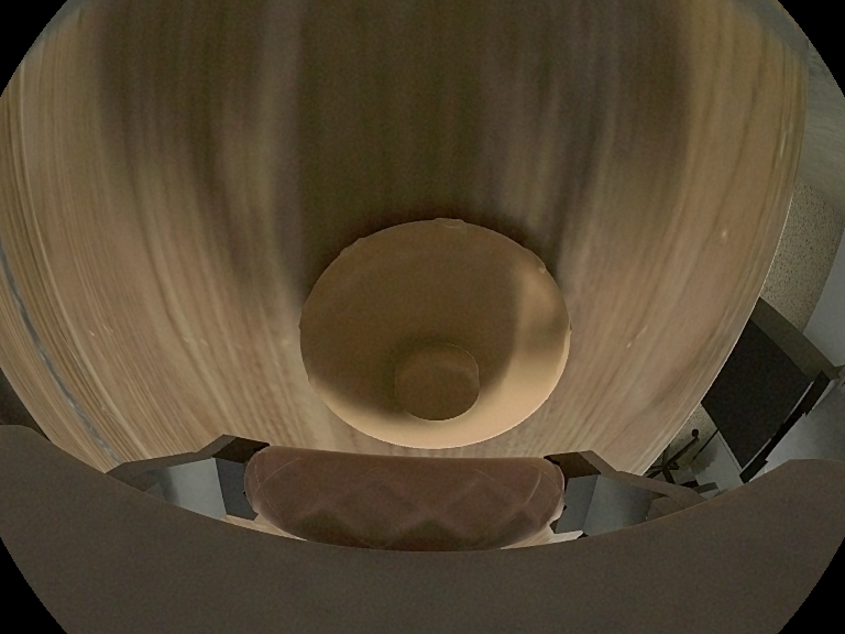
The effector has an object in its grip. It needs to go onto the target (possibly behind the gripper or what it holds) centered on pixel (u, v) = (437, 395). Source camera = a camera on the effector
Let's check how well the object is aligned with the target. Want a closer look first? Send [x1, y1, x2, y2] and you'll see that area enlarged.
[270, 224, 680, 634]
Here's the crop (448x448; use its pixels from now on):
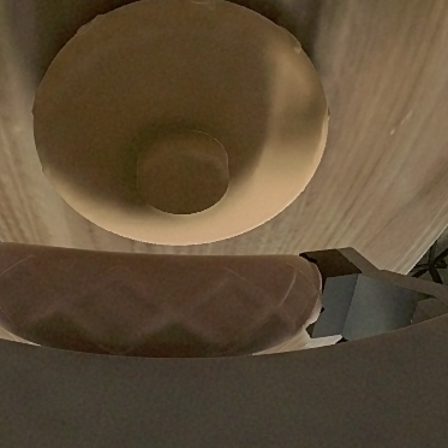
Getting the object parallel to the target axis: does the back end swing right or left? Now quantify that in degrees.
right, 1°
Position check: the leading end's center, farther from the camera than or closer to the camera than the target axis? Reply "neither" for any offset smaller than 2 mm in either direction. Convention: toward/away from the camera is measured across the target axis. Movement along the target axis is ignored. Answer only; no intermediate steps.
neither
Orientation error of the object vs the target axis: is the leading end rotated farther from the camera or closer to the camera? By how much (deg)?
closer, 32°
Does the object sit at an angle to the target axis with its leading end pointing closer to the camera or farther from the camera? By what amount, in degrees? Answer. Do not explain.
closer, 32°
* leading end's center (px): [149, 257]
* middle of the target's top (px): [183, 187]
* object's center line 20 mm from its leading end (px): [146, 340]
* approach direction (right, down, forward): [0.01, -0.54, 0.84]
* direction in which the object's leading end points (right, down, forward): [0.03, -0.90, 0.44]
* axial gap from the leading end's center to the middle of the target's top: 22.9 mm
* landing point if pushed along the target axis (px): [152, 187]
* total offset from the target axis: 8.4 mm
